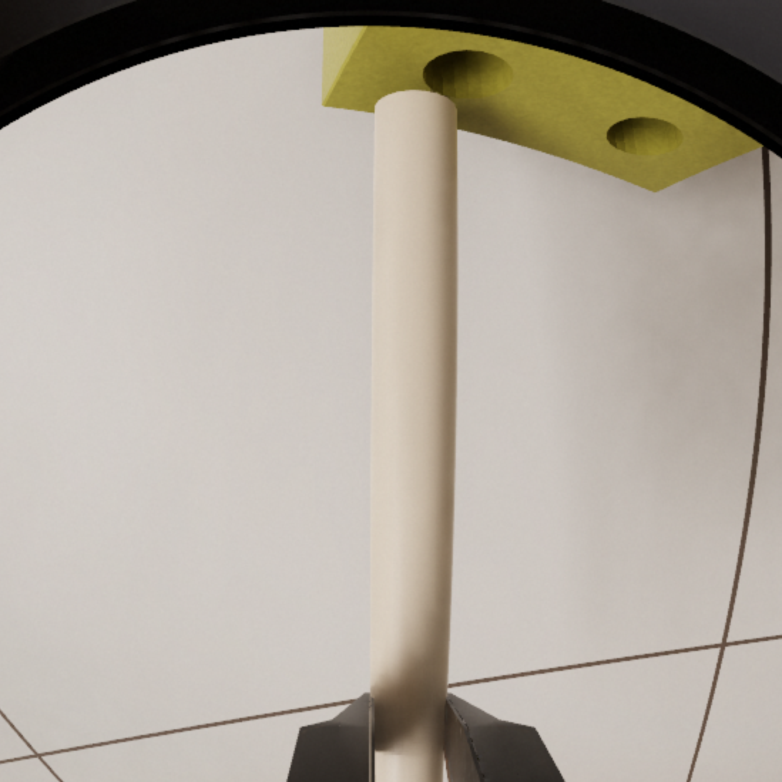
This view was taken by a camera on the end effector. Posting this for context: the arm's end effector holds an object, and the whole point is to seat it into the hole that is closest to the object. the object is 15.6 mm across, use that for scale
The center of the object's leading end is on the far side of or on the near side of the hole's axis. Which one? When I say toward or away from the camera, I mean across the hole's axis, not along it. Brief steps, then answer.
Leading end at [415, 109], hole at [468, 75]
Gap along the axis ≈ 8.6 mm
Pushed straight in, it lands at [414, 80]
Its miss has a component of 3.8 px to the far side
Scale that way ≈ 2.72 px/mm
Offset = 3.8 / 2.72 = 1.4 mm
Answer: Far side
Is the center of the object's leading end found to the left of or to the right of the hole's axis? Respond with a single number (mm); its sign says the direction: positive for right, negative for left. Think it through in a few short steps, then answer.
Leading end at [415, 109], hole at [468, 75]
Gap along the axis ≈ 8.6 mm
Pushed straight in, it lands at [414, 80]
Its miss has a component of 54.0 px left
Scale that way ≈ 5.14 px/mm
Offset = 54.0 / 5.14 = 10.5 mm
Answer: -10.5
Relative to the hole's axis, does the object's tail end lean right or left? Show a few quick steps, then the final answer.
Leading end at [415, 109]
50 mm back along its center line: [414, 330]
If it were straight, that would be at [421, 325]
The difference has a component of 8.0 px left
At about 5.54 px/mm, that's 8.0 / 5.54 = 1.4 mm
Its tail end leans asin(1.4 / 50) = 2° that way, so its leading end points right
Answer: Left
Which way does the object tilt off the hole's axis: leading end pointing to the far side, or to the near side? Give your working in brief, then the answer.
If it were straight, the object would be seen about 54° from end-on
It's seen about 58° from end-on
Its tail end leans 58 - 54 = 4° to the far side, so its leading end points to the near side
Answer: Near side
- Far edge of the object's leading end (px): [418, 127]
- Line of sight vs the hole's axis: 51 degrees
